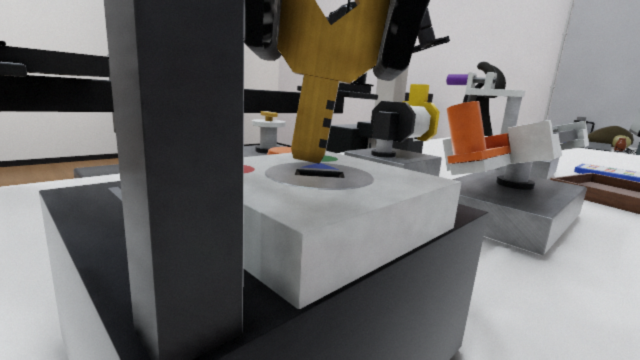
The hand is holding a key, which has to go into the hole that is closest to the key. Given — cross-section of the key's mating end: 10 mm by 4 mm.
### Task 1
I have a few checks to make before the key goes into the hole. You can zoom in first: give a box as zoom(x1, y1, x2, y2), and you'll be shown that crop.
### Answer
zoom(230, 10, 400, 180)
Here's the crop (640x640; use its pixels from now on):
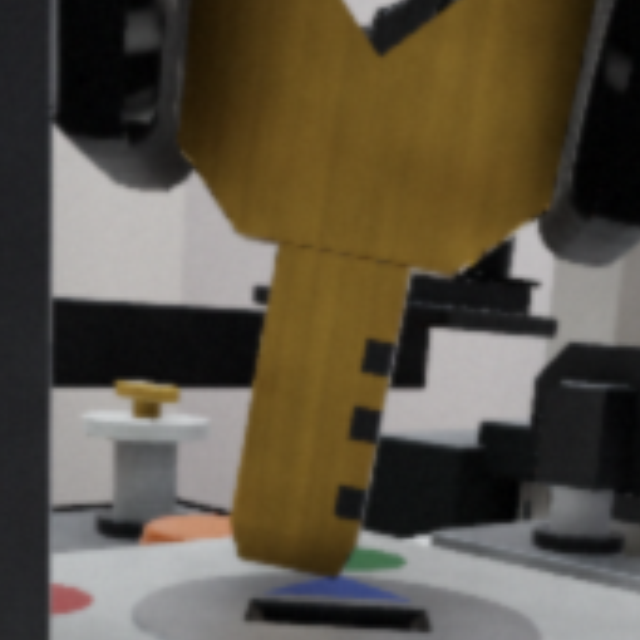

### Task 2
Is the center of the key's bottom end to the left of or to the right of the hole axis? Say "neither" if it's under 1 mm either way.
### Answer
left

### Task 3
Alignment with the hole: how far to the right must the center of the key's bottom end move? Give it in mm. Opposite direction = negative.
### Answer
4.0

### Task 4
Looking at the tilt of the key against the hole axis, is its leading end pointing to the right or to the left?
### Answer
left

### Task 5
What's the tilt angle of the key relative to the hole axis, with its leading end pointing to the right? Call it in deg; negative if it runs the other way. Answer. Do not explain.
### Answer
-7

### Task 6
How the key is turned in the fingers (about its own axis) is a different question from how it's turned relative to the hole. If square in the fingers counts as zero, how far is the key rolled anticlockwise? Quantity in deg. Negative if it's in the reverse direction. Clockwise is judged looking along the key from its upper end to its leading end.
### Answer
-2

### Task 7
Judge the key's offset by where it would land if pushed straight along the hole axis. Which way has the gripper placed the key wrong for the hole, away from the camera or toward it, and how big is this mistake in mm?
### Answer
Away from the camera, 8.1 mm.

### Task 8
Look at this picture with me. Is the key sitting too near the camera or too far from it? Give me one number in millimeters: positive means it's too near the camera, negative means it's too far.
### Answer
-8.1 mm
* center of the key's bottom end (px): (288, 568)
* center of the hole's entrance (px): (338, 615)
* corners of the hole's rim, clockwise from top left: (258, 601), (417, 610), (422, 630), (253, 620)
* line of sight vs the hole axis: 77°
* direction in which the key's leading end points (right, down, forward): [-0.19, 0.96, 0.23]
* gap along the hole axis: 1.6 mm
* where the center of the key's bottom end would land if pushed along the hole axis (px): (287, 588)
